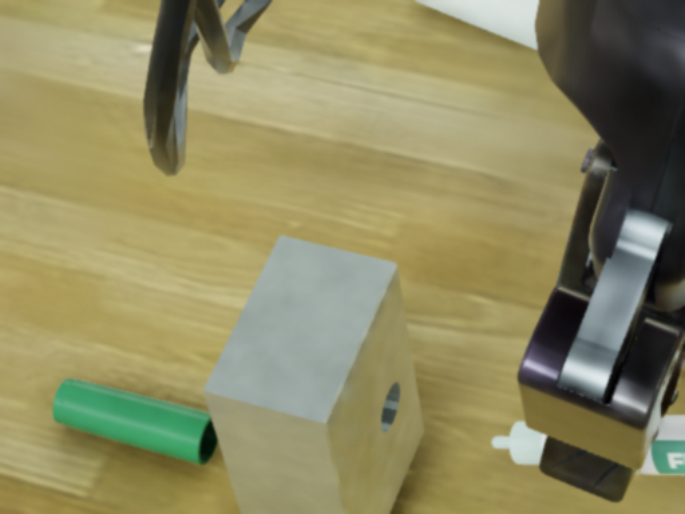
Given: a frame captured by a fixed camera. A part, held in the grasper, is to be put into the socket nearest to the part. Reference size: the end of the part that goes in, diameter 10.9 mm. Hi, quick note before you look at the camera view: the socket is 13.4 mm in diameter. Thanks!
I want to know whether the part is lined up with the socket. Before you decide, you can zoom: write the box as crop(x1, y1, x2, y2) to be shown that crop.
crop(310, 234, 590, 514)
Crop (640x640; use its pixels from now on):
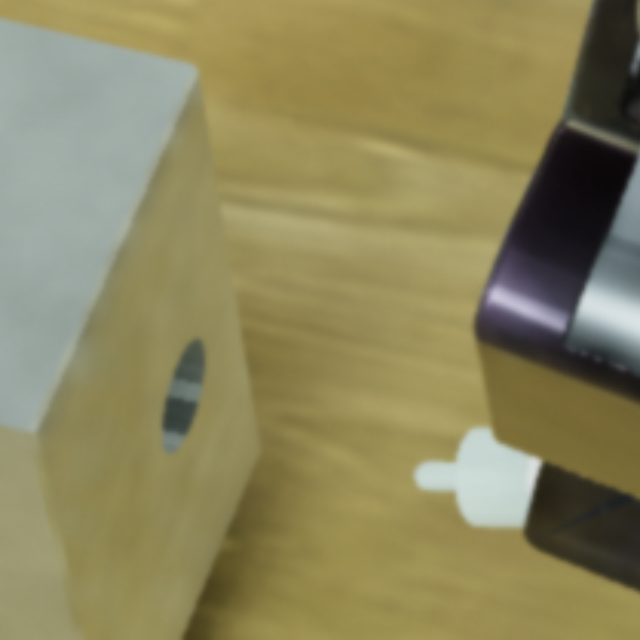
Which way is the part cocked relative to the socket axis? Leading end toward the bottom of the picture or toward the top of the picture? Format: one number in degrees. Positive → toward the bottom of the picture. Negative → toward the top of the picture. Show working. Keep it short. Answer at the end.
Leading end at (416,476)
10 mm back along its center line: (495,477)
If it were straight, that would be at (502,498)
The difference has a component of 18.9 px toward the top of the picture
At about 9.07 px/mm, that's 18.9 / 9.07 = 2.1 mm
Its rear end leans asin(2.1 / 10) = 12° that way, so its leading end points toward the bottom of the picture
Answer: 12
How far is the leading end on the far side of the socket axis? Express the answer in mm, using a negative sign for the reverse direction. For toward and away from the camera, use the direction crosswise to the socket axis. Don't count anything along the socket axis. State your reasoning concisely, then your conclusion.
Leading end at (416,476), socket at (183,396)
Gap along the axis ≈ 28.1 mm
Pushed straight in, it lands at (181,414)
Its miss has a component of 2.0 px further from the camera
Scale that way ≈ 2.38 px/mm
Offset = 2.0 / 2.38 = 0.8 mm
Answer: 0.8
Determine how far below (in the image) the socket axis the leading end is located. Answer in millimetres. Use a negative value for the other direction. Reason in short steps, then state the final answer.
Leading end at (416,476), socket at (183,396)
Gap along the axis ≈ 28.1 mm
Pushed straight in, it lands at (181,414)
Its miss has a component of 18.1 px toward the bottom of the picture
Scale that way ≈ 8.86 px/mm
Offset = 18.1 / 8.86 = 2.0 mm
Answer: 2.0
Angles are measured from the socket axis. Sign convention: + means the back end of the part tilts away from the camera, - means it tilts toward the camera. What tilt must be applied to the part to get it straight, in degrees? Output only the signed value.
+17
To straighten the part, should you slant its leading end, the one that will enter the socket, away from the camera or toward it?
toward
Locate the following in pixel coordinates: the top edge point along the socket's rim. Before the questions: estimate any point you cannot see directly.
(198,337)
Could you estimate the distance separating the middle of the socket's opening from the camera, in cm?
54.5 cm
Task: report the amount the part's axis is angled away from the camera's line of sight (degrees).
61°
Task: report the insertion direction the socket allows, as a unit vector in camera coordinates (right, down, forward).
[-0.93, -0.22, 0.31]
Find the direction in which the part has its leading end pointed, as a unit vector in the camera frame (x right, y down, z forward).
[-0.84, 0.03, 0.55]
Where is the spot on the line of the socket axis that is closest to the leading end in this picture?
(419,457)
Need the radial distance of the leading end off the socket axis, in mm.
2.2 mm
